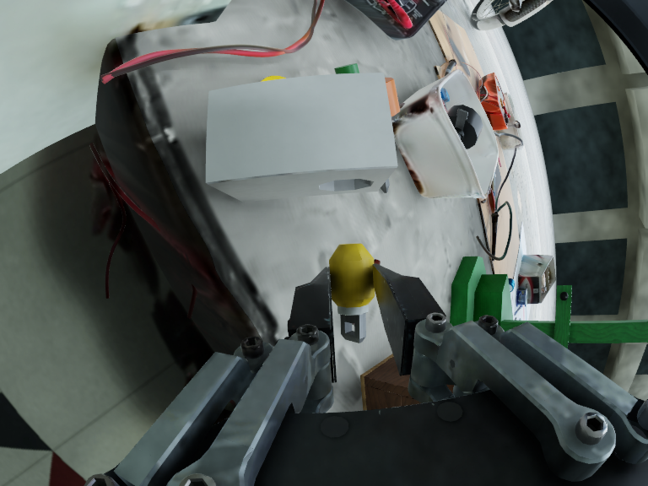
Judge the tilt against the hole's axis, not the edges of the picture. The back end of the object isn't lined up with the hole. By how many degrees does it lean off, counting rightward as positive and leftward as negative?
-2°
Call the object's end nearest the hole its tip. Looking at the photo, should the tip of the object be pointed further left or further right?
It should be pointed further left.
